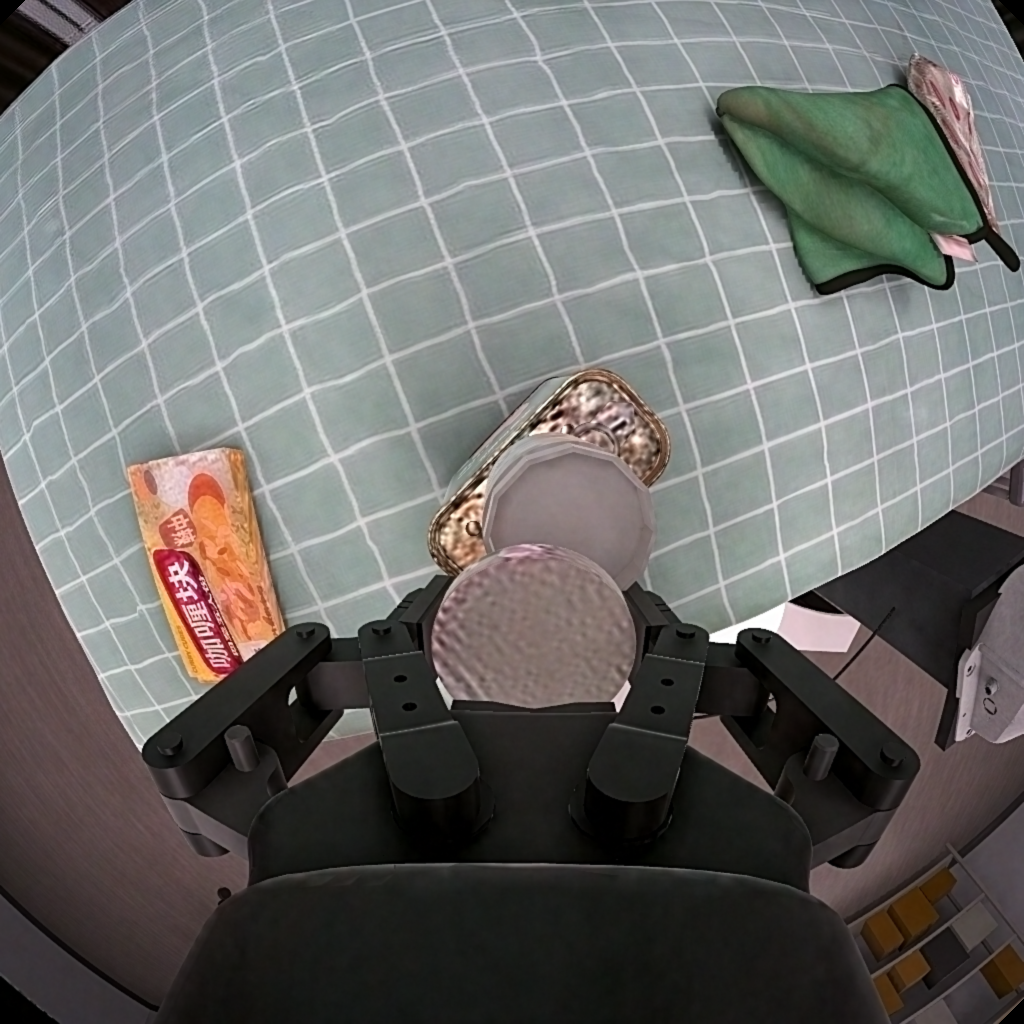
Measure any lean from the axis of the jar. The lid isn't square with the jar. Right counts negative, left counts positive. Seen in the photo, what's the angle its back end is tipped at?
6°
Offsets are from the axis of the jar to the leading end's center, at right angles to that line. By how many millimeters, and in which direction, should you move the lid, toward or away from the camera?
22.2 mm toward the camera
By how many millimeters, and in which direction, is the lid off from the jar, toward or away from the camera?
22.2 mm away from the camera
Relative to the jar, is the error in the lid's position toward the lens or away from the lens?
Away from the lens
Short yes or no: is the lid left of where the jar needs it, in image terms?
Yes
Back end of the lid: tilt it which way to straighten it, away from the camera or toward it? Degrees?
Away from the camera, 3°
